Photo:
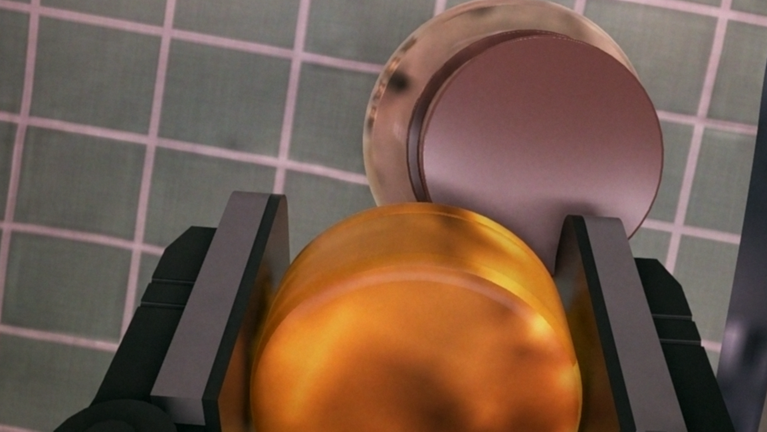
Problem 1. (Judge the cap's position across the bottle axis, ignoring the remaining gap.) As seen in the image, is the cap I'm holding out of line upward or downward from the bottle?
downward

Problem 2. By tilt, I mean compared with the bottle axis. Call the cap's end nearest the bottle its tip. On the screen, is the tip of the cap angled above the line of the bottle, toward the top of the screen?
Yes

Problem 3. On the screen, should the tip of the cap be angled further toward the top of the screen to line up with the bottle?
No

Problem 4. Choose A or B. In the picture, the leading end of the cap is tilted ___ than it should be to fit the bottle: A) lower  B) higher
B

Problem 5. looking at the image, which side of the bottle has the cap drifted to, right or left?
left
